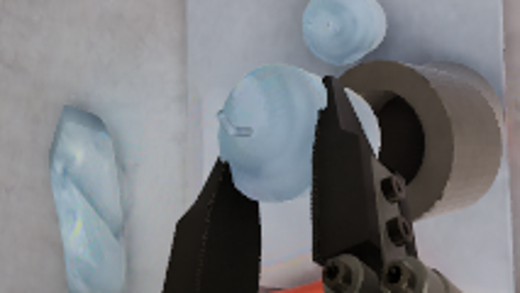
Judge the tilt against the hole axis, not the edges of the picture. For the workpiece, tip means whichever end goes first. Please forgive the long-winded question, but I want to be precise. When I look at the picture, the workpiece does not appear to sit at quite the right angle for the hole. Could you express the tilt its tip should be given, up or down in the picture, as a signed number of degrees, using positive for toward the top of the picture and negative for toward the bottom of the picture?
+3°
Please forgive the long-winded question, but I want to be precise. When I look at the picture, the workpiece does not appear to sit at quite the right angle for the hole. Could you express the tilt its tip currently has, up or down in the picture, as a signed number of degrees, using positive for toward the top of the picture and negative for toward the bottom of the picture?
-3°
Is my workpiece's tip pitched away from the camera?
Yes.
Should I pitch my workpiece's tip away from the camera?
No.
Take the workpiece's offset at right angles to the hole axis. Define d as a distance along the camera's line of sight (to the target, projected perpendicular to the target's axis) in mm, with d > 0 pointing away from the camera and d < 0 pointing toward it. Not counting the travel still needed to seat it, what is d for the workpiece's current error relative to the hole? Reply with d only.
-3
